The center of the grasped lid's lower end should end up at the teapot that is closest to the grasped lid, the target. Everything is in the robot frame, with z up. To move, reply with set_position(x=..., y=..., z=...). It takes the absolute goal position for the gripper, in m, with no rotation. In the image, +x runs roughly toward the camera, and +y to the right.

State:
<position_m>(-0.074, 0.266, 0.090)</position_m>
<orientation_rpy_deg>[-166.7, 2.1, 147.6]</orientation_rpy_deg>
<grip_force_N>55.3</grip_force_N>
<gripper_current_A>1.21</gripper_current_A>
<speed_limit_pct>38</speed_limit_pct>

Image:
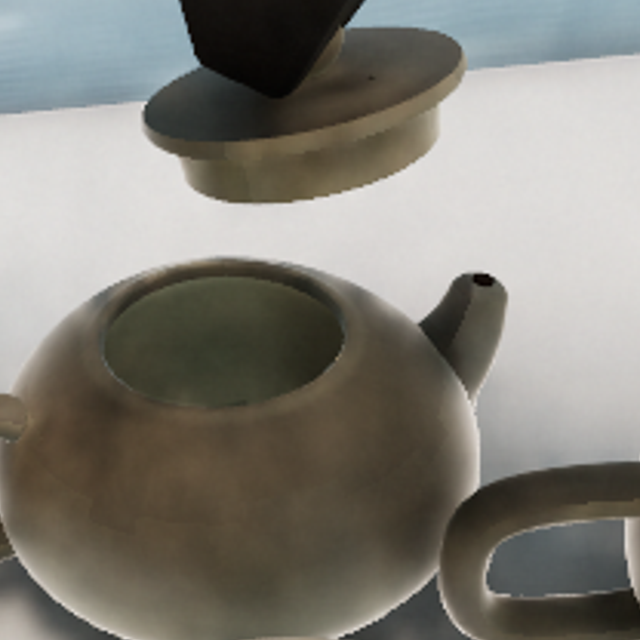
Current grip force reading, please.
55.3 N
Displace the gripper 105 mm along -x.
set_position(x=-0.179, y=0.266, z=0.090)
